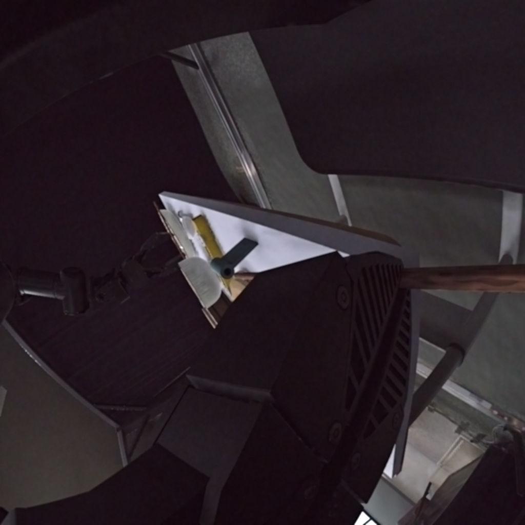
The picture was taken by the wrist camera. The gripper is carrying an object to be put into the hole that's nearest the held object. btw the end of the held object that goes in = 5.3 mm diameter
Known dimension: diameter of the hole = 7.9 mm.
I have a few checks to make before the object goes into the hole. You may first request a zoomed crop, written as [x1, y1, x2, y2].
[180, 220, 280, 320]
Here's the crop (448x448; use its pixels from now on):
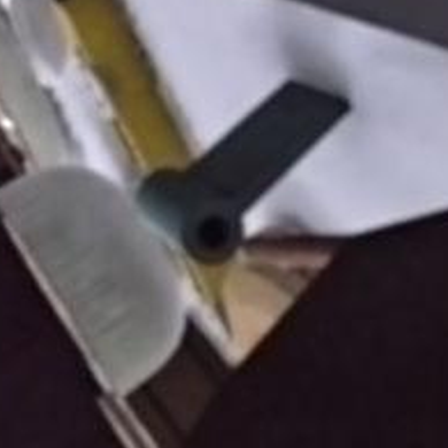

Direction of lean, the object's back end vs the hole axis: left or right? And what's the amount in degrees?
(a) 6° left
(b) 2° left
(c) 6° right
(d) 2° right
d

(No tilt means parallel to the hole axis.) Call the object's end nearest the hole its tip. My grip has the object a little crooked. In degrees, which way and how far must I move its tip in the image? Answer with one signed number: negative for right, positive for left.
-2°

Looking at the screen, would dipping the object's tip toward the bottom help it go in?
No

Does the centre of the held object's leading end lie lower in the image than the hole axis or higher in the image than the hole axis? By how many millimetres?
Higher, 5.7 mm

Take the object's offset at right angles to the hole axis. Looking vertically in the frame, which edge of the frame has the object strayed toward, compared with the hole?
The top edge

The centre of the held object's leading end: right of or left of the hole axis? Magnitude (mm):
Left, 3.4 mm

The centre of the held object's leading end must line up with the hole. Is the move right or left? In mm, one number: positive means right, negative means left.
3.4

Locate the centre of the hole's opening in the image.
(213, 233)

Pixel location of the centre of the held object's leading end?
(252, 247)

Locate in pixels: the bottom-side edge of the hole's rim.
(214, 251)

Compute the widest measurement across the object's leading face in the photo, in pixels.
28 px

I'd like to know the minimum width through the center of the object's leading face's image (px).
26 px

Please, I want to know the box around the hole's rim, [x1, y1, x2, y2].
[195, 214, 231, 251]

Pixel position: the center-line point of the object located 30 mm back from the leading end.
(325, 249)

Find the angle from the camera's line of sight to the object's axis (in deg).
23°

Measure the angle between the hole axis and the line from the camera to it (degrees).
25°

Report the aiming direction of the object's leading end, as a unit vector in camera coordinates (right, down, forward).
[-0.48, 0.03, 0.88]

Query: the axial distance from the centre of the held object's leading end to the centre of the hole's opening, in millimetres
30.4 mm

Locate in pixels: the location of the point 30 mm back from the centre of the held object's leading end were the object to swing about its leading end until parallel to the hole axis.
(321, 296)

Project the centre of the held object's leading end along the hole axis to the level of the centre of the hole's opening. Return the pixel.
(196, 208)
